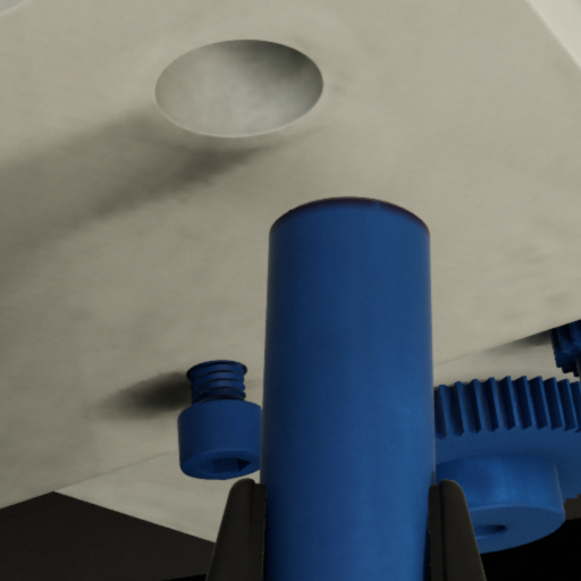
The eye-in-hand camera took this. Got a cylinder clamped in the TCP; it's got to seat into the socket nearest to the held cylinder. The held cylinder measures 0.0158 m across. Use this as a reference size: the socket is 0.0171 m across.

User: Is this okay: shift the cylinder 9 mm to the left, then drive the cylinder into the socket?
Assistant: Not yet. Swing the cylinder's rear end 7° to the right, pivoting on its leading end. Then make that move, and guide it straight in.

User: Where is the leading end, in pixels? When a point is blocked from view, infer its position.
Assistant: (349, 233)

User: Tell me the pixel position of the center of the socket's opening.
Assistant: (239, 91)

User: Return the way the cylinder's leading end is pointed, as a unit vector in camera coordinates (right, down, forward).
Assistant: [0.00, -0.89, 0.46]

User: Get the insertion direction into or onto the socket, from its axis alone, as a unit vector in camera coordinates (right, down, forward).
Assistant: [-0.12, -0.88, 0.46]

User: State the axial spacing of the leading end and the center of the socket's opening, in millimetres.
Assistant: 18 mm

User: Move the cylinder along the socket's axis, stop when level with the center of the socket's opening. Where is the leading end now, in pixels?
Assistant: (330, 84)
